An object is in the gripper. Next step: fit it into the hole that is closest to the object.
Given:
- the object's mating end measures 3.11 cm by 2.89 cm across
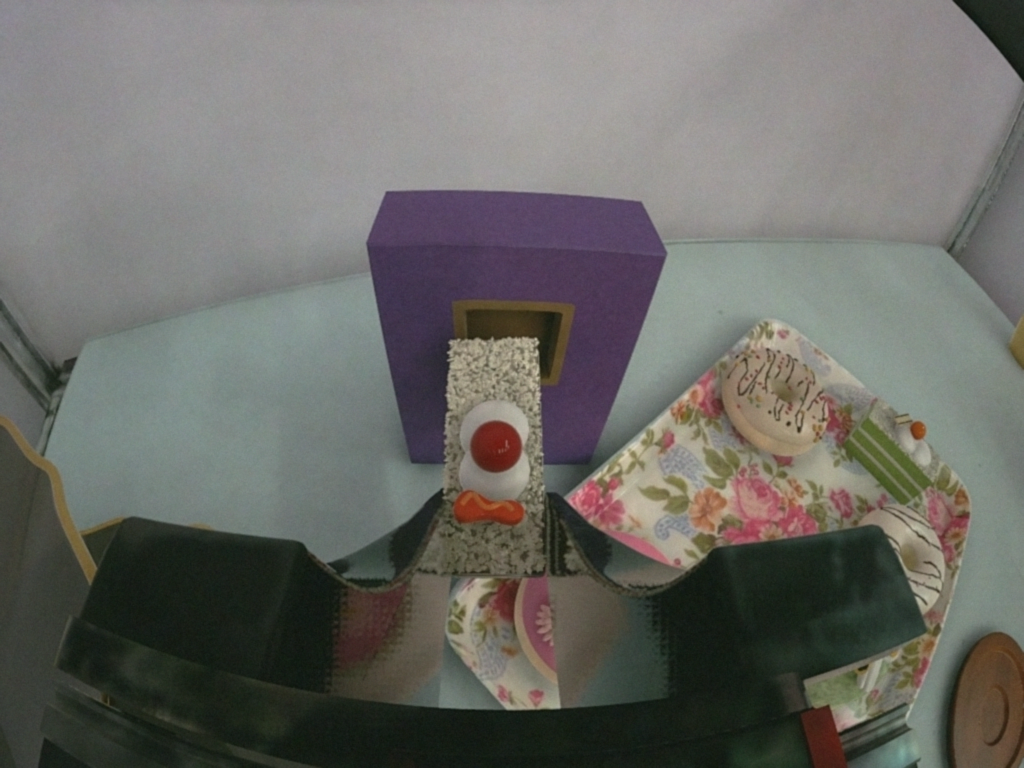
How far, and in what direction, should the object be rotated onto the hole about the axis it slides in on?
7 degrees clockwise
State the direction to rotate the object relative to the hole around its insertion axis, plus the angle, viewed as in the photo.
clockwise, 7°
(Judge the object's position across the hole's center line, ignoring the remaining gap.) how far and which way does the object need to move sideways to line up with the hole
5 mm right
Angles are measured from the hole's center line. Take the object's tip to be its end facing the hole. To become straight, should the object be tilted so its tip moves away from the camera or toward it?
It should be tilted so its tip moves away from the camera.
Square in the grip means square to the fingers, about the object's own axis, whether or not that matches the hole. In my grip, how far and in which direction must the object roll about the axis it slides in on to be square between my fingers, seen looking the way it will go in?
5° clockwise
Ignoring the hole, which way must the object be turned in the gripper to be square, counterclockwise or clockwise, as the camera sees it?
It must be turned clockwise in the gripper.
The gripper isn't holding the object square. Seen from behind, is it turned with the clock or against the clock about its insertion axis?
It's turned against the clock.
